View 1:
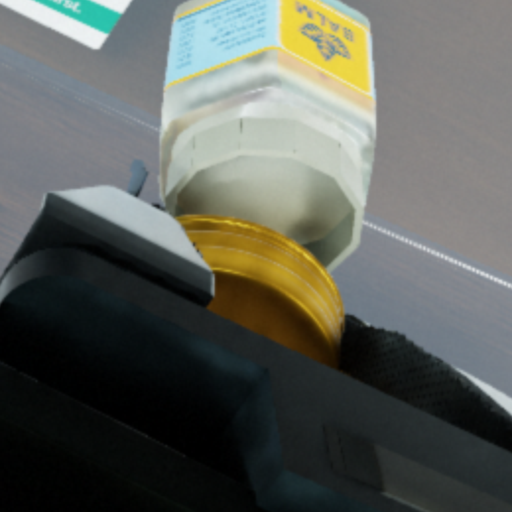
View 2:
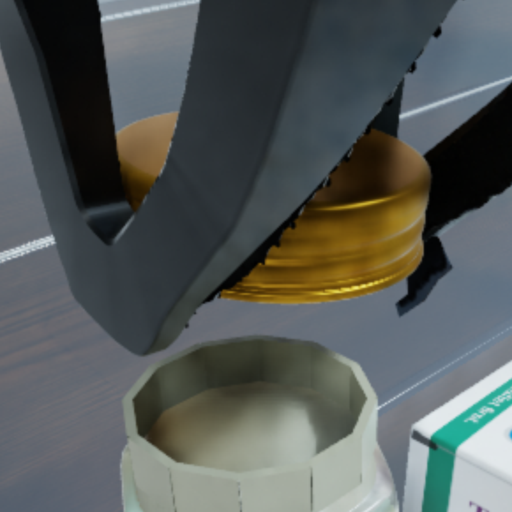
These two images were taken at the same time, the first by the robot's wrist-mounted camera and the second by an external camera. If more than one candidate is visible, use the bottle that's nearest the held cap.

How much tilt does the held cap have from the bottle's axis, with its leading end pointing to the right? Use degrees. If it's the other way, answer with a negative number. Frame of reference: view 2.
-6

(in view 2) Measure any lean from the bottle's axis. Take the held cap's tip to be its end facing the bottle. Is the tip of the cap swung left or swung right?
It's swung left.

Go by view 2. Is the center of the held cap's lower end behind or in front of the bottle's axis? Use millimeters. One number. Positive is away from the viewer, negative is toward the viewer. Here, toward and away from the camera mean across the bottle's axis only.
+6

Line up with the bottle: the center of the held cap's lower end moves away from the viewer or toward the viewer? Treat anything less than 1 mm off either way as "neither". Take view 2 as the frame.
Toward

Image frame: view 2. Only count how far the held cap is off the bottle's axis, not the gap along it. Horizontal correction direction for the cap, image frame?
left

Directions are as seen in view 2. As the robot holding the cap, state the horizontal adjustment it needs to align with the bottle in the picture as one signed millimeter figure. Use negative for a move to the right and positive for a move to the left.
+4 mm

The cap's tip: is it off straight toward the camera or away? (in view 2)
Toward, by 2°.
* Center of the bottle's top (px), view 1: [262, 221]
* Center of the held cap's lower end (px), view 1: [216, 309]
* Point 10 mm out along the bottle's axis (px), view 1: [261, 264]
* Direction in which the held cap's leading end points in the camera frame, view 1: [0.15, -0.58, 0.80]
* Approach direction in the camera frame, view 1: [0.09, -0.65, 0.76]
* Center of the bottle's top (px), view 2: [249, 398]
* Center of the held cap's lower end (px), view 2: [266, 236]
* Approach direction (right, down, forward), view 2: [0.01, 0.81, 0.58]
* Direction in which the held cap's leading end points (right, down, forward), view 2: [-0.09, 0.83, 0.54]
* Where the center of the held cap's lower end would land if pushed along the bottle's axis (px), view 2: [274, 373]
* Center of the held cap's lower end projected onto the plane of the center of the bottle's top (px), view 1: [223, 214]

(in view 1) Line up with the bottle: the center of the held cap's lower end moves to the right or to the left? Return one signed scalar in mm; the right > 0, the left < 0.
+7

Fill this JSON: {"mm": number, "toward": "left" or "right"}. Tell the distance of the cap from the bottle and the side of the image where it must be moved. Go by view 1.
{"mm": 7, "toward": "right"}
